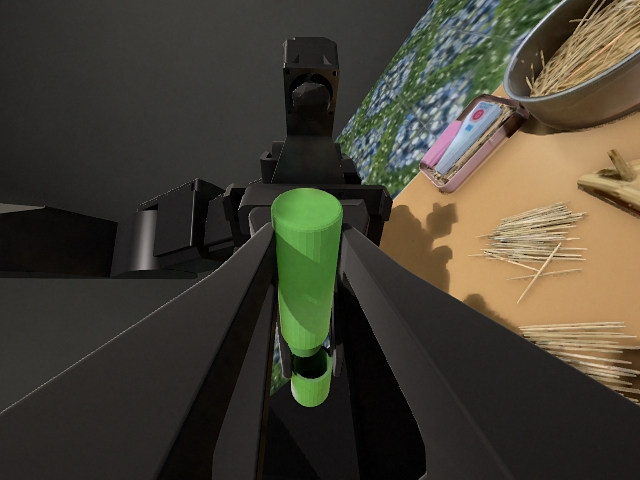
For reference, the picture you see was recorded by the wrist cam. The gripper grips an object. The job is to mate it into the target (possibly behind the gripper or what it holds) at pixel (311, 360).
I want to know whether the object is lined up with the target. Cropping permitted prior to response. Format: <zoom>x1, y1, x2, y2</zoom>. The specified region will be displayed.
<zoom>200, 220, 410, 430</zoom>
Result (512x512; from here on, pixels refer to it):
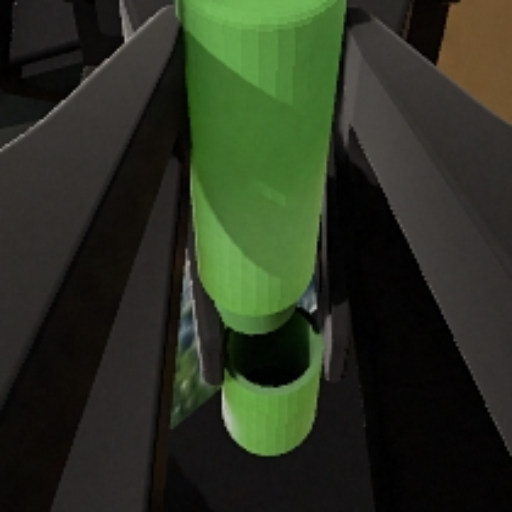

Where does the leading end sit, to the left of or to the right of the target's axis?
left

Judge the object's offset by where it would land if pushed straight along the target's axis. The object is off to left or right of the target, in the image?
Left

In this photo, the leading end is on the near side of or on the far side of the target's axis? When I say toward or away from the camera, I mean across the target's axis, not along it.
far side

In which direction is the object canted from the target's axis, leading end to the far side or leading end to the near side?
far side

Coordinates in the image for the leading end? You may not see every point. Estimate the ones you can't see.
(255, 293)

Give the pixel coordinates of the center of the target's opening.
(271, 343)

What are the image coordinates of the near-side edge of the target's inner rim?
(270, 387)

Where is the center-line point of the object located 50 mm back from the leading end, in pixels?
(259, 86)

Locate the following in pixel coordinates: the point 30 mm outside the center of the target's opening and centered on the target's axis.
(276, 241)

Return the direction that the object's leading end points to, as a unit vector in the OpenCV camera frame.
[-0.04, 0.75, 0.66]

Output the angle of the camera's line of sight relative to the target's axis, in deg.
29.4°

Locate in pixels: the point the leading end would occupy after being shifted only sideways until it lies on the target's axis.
(273, 301)

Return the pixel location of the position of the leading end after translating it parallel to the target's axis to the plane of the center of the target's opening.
(254, 335)
